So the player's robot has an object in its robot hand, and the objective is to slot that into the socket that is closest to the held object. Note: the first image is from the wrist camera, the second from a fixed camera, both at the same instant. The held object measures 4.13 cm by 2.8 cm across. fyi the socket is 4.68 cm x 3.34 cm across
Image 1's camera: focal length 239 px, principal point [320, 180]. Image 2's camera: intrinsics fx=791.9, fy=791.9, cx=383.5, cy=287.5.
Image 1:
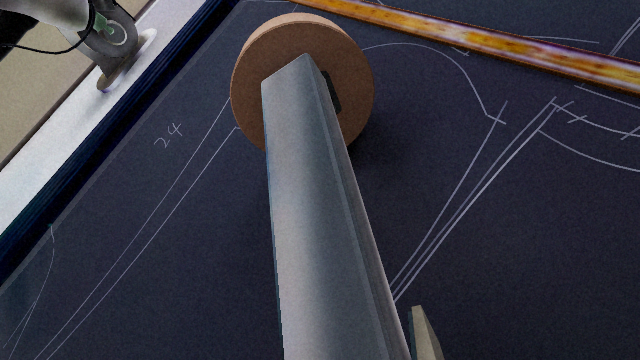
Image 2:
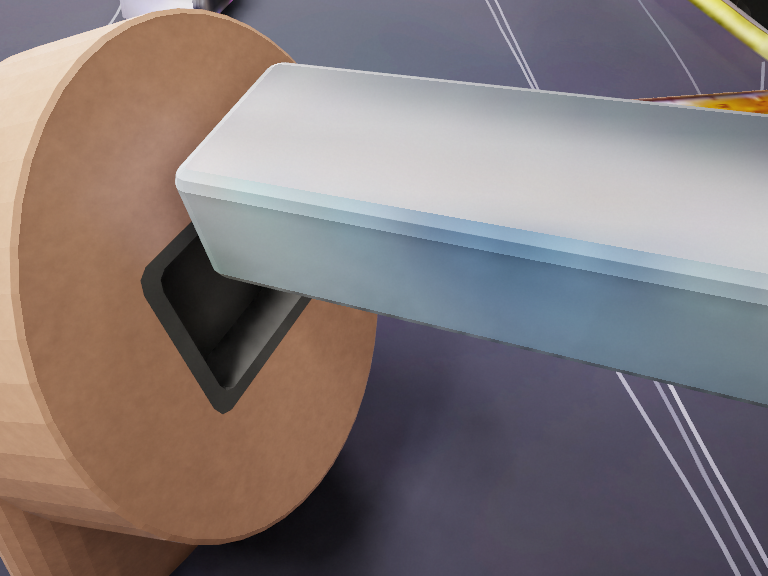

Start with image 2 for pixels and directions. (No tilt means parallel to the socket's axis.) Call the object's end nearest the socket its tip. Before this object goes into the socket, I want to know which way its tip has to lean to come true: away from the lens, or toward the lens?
Away from the lens
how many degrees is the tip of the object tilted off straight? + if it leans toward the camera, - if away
+4.9°
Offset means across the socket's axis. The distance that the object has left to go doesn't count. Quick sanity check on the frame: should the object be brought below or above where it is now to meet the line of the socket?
Below
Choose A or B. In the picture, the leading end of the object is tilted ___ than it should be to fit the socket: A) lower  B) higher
B
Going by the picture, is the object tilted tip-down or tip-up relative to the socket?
tip-up
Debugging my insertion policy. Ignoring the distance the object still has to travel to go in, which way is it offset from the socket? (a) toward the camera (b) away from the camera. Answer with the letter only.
a
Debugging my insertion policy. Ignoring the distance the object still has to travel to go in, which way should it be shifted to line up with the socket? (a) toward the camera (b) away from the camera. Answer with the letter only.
b
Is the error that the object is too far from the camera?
No
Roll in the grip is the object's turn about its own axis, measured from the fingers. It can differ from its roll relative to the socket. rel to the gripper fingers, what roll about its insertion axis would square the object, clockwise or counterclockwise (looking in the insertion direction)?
counterclockwise
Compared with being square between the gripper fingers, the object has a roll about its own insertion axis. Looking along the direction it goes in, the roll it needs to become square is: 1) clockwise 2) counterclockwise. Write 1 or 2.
2
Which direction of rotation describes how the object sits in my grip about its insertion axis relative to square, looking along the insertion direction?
Clockwise
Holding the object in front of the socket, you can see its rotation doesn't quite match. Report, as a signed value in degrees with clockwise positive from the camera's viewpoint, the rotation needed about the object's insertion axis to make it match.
+8.5 degrees
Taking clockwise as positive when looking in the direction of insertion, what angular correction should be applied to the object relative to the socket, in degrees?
8.5°
